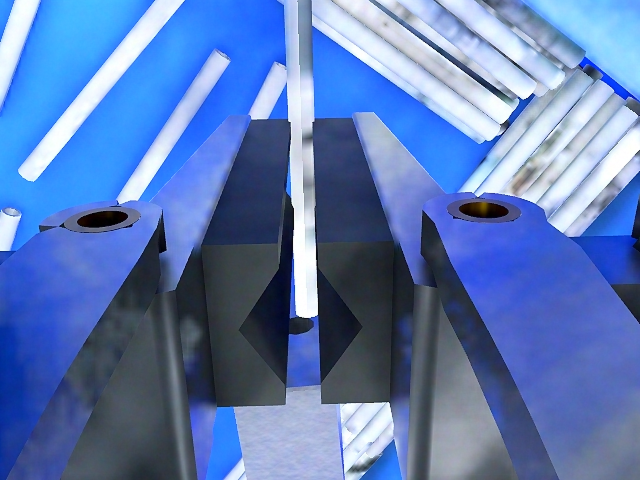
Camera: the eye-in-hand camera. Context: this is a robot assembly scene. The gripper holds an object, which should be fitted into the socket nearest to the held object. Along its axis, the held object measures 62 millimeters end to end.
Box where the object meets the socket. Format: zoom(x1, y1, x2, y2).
zoom(220, 130, 430, 340)
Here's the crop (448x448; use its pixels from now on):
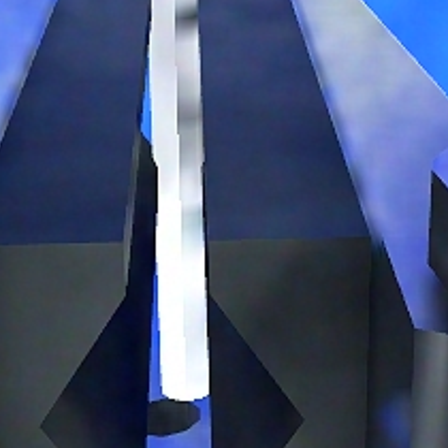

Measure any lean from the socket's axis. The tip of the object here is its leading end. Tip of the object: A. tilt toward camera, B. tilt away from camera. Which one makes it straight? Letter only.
B

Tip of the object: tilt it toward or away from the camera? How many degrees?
Away, 1.8°
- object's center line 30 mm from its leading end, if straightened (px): (152, 94)
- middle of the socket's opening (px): (164, 417)
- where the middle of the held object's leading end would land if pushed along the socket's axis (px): (190, 416)
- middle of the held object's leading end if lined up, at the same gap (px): (160, 389)

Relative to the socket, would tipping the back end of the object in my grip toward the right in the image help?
No

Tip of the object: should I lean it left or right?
Right.
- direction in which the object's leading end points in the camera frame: [0.02, 0.93, 0.37]
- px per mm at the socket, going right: 10.2
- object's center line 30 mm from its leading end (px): (176, 89)
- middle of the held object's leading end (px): (186, 388)
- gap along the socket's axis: 3.2 mm
